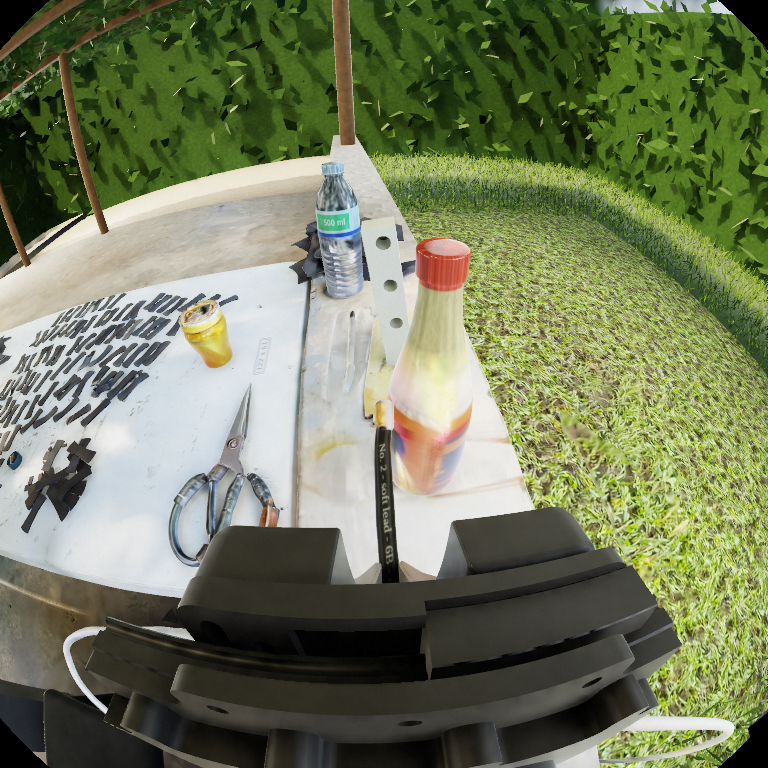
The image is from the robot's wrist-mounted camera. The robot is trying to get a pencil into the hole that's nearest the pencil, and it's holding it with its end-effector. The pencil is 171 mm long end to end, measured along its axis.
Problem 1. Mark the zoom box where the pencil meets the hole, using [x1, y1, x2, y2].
[230, 230, 500, 500]
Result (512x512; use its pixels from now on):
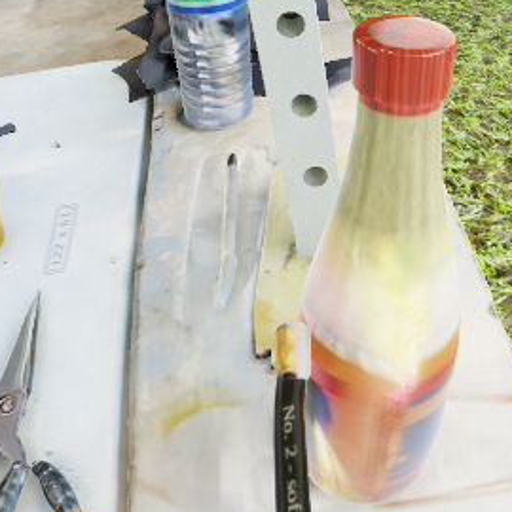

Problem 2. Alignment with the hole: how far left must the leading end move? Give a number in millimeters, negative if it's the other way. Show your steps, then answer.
Leading end at [292, 331], hole at [304, 105]
Gap along the axis ≈ 153.3 mm
Pushed straight in, it lands at [288, 105]
Its miss has a component of 16.0 px left
Scale that way ≈ 1.95 px/mm
Offset = 16.0 / 1.95 = 8.2 mm
Answer: -8.2

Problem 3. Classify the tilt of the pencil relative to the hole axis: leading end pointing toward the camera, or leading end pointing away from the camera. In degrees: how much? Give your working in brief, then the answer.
Leading end at [292, 331]
50 mm back along its center line: [298, 455]
If it were straight, that would be at [295, 461]
The difference has a component of 5.2 px toward the camera
At about 1.74 px/mm, that's 5.2 / 1.74 = 3.0 mm
Its rear end leans asin(3.0 / 50) = 3° that way, so its leading end points away from the camera
Answer: Away, 3°

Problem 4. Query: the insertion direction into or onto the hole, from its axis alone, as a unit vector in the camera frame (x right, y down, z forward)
[-0.01, -0.71, 0.70]

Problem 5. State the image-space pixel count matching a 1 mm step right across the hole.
2.0
